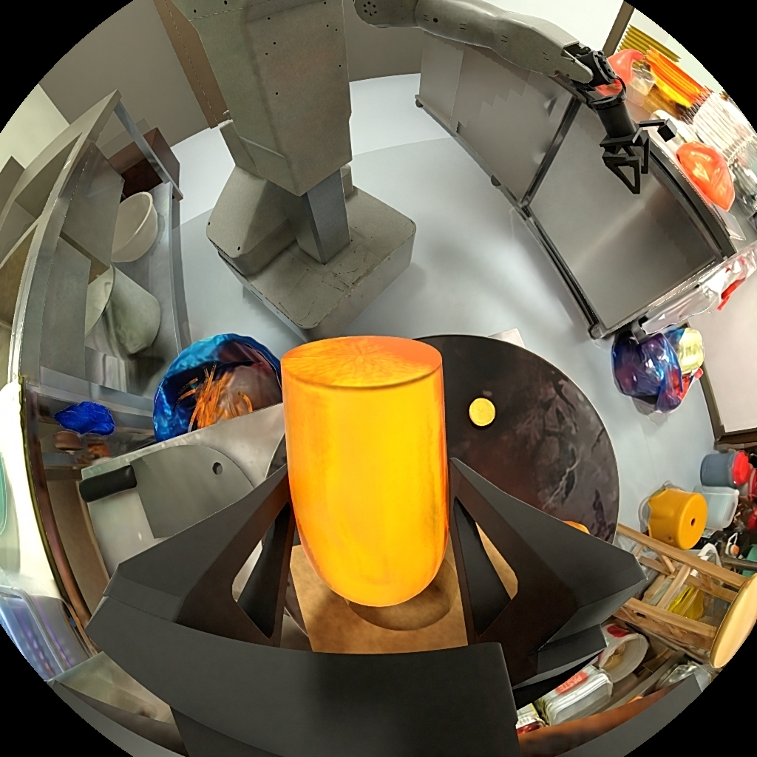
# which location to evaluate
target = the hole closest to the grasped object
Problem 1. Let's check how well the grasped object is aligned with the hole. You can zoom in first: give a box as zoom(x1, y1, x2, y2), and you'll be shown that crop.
zoom(120, 317, 560, 757)
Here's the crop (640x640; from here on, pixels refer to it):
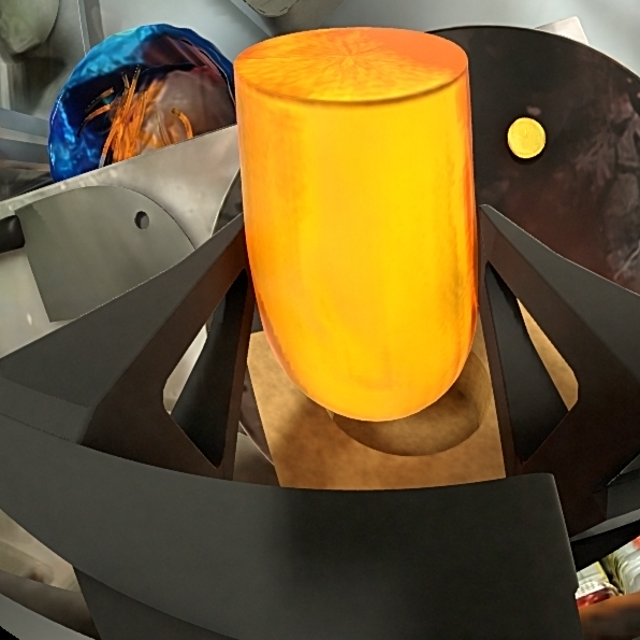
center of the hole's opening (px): [405, 387]
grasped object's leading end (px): [371, 358]

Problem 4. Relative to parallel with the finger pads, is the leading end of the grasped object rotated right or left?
right

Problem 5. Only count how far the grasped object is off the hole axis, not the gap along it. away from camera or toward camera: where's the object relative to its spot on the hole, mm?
toward camera, 8.7 mm

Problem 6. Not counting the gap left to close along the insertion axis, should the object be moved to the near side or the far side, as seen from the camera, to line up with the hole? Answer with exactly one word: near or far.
far
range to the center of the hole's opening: 17.8 cm
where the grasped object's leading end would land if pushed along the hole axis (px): [376, 408]
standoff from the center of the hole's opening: 34.1 mm
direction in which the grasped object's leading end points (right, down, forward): [0.04, 0.93, 0.37]
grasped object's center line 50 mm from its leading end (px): [361, 237]
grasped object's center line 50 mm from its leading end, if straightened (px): [360, 236]
